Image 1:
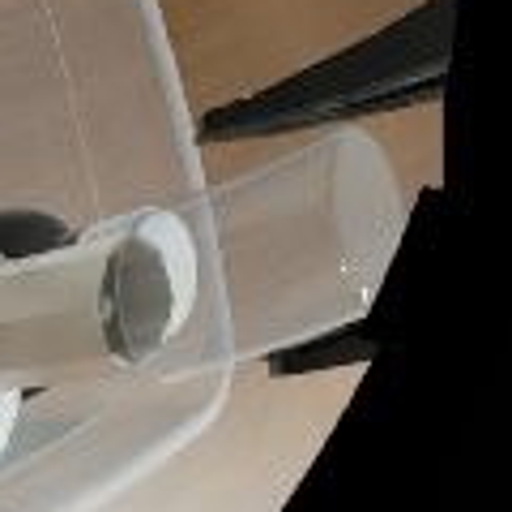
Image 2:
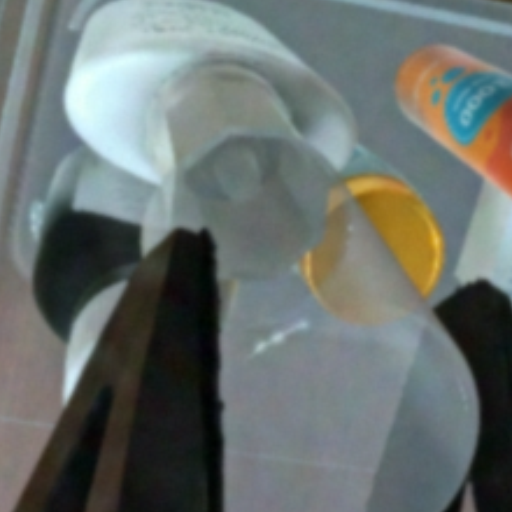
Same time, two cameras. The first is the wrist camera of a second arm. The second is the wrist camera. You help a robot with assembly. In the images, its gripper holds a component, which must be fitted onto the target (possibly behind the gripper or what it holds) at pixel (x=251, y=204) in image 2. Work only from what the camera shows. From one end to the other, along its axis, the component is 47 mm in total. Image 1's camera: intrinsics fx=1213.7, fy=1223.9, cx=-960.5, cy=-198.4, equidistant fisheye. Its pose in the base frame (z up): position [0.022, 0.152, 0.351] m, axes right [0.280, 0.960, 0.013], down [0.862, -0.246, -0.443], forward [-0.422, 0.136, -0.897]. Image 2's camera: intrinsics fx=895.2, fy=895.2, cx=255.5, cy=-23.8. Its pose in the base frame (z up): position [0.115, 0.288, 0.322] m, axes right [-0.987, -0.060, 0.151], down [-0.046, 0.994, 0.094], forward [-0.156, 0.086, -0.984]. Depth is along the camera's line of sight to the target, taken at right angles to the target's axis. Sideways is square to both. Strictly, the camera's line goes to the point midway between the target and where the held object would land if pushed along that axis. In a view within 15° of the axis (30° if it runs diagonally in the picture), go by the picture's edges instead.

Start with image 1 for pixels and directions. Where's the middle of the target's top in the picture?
(134, 301)
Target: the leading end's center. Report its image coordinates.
(164, 296)
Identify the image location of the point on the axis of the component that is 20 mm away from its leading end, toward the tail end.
(248, 265)
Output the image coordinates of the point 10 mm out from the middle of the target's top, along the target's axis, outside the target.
(173, 292)
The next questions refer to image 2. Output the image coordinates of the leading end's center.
(248, 231)
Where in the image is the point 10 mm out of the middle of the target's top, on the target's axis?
(261, 228)
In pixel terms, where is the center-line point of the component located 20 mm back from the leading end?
(280, 304)
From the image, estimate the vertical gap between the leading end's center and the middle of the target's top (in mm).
5.7
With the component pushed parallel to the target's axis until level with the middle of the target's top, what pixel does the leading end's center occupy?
(243, 218)
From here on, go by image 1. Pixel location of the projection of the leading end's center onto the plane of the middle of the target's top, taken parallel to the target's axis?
(142, 301)
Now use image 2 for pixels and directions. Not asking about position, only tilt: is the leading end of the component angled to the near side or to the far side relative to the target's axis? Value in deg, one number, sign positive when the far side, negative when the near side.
-6.1
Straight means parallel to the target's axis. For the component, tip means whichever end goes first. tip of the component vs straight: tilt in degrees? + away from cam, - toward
-6.1°
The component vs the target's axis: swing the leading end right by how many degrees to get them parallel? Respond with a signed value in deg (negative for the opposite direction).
+1.1
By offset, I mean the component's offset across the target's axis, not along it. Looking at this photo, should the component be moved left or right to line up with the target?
It should be moved right.
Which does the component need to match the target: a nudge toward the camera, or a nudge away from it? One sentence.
It needs a nudge toward the camera.
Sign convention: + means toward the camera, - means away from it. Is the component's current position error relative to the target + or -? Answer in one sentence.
The error is -.
